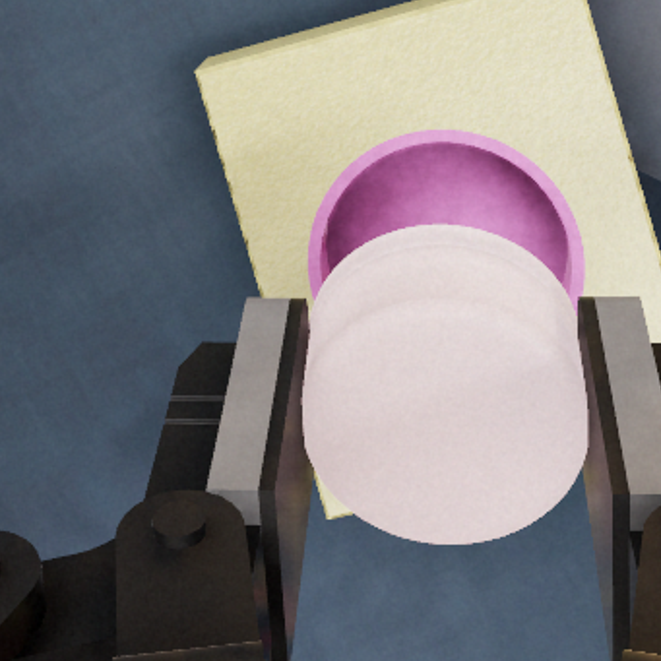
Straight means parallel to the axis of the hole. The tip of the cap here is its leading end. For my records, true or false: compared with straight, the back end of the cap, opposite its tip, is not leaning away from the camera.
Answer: False
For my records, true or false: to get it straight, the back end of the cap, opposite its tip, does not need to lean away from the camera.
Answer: True
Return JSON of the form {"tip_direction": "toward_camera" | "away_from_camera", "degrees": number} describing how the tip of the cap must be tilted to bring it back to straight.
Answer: {"tip_direction": "away_from_camera", "degrees": 16}
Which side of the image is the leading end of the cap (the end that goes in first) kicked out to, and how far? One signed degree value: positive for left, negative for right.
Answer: 2°
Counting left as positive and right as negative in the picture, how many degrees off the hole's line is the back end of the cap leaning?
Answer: -2°
